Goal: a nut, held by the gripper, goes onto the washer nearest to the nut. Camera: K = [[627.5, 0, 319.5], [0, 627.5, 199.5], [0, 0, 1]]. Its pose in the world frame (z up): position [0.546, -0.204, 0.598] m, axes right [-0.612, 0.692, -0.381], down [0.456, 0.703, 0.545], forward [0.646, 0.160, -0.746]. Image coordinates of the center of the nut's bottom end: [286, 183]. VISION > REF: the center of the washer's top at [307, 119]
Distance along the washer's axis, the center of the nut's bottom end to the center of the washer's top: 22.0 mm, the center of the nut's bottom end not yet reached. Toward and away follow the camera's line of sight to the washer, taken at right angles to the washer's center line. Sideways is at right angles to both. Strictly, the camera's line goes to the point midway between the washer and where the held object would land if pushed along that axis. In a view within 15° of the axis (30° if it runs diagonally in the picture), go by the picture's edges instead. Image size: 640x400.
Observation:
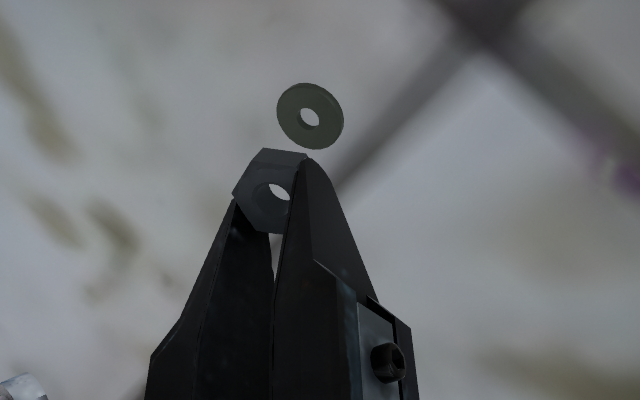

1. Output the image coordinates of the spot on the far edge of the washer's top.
[290, 140]
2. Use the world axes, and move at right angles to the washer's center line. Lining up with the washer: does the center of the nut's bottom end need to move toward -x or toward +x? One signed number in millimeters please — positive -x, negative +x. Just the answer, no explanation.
-2
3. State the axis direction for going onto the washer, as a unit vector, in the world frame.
[0.00, 0.00, -1.00]
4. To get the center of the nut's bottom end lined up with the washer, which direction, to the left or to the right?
Left
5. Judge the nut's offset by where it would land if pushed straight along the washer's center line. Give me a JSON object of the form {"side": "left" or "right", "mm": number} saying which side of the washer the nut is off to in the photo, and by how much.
{"side": "right", "mm": 5}
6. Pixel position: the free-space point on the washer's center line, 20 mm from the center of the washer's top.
[268, 164]
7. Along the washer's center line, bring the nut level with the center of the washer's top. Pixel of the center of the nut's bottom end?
[327, 131]
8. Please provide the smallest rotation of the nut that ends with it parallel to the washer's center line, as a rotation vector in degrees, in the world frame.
[0, 10, 0]
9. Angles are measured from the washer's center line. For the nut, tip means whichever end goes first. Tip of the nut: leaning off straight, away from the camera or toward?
Away
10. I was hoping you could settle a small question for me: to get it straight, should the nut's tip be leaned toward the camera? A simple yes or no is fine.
Yes
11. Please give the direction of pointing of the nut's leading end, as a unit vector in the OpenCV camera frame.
[0.28, -0.46, 0.85]
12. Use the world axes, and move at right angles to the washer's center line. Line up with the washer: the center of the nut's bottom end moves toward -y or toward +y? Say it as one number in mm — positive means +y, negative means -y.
-5
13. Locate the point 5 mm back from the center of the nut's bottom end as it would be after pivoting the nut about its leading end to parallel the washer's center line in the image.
[275, 197]
